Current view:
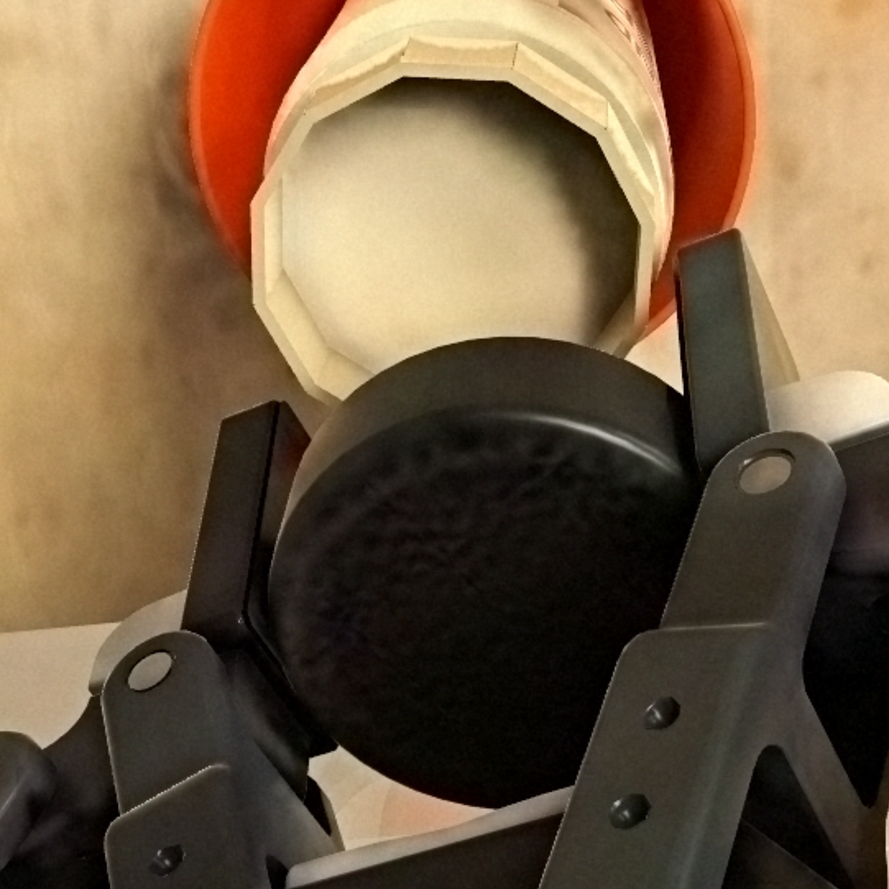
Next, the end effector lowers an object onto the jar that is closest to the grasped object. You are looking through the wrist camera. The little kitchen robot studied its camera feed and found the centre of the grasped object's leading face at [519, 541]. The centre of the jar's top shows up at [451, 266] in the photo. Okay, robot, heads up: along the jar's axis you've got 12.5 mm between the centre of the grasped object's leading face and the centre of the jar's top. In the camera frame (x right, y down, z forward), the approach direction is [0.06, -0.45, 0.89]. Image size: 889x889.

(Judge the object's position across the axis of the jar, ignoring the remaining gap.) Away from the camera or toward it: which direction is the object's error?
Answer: Away from the camera.
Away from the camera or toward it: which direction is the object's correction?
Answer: Toward the camera.
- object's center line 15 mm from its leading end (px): [513, 629]
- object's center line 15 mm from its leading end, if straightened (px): [512, 612]
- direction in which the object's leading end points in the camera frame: [0.06, -0.56, 0.83]
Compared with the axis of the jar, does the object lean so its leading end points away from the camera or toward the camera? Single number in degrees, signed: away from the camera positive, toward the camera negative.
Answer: -7
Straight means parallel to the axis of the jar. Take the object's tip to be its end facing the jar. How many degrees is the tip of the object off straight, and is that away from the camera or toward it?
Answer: 7°, toward the camera
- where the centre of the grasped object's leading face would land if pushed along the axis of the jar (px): [524, 489]
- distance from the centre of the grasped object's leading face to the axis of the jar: 26.7 mm
